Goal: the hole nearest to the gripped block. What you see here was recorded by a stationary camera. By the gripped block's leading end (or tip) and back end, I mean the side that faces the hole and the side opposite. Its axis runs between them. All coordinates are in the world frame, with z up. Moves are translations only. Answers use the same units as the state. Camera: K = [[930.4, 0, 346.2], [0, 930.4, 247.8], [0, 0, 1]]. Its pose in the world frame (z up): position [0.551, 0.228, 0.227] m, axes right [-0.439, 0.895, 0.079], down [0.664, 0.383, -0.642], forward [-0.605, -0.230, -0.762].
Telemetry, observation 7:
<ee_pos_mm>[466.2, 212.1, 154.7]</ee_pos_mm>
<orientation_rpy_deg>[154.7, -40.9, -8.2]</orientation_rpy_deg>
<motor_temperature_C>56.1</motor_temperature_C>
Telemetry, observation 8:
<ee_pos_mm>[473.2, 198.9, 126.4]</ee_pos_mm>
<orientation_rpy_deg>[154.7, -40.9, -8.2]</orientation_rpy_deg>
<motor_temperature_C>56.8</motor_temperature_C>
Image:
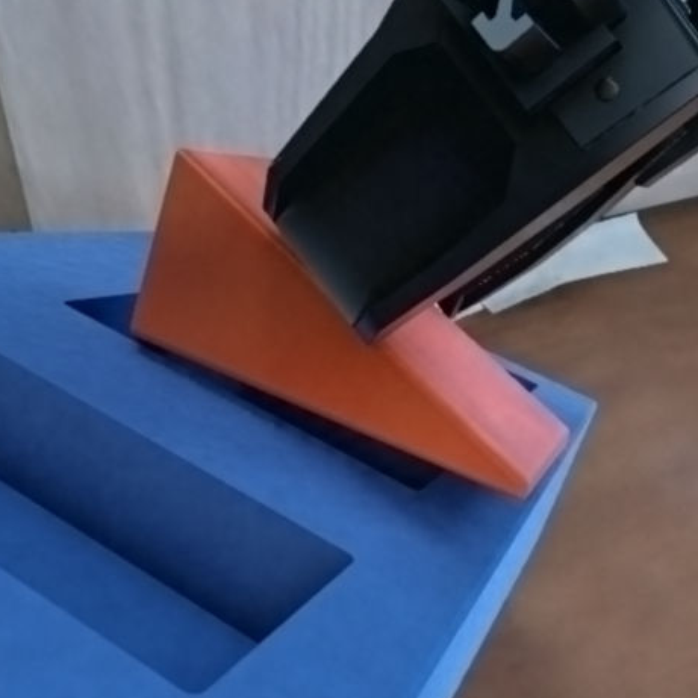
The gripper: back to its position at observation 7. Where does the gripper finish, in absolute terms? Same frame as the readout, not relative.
[466.2, 212.1, 154.7]
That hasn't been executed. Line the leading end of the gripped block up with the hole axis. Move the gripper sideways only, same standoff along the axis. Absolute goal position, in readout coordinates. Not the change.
[469.0, 186.4, 122.6]
